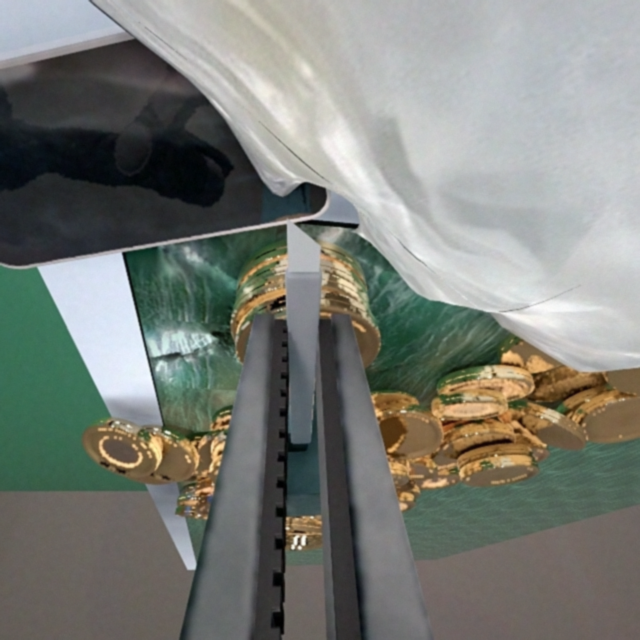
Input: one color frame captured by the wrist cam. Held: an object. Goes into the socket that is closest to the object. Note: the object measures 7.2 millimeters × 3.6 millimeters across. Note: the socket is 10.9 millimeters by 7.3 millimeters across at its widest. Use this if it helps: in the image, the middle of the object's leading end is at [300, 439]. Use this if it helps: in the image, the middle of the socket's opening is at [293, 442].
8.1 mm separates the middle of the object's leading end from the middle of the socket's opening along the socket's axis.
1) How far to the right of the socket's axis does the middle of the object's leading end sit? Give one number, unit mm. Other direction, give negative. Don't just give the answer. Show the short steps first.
Leading end at [300, 439], socket at [293, 442]
Gap along the axis ≈ 8.1 mm
Pushed straight in, it lands at [300, 447]
Its miss has a component of 7.0 px right
Scale that way ≈ 2.63 px/mm
Offset = 7.0 / 2.63 = 2.7 mm
Final answer: 2.7
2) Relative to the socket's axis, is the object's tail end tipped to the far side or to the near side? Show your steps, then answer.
If it were straight, the object would be seen about 20° from end-on
It's seen about 22° from end-on
Its tail end leans 22 - 20 = 2° to the far side, so its leading end points to the near side
Final answer: far side
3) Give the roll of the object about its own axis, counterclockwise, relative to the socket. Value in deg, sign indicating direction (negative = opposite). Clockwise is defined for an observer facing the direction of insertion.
-1
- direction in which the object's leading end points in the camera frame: [-0.05, 0.64, 0.77]
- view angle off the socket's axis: 20°
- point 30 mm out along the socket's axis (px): [293, 408]
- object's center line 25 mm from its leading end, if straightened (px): [301, 410]
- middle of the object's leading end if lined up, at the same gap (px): [293, 434]
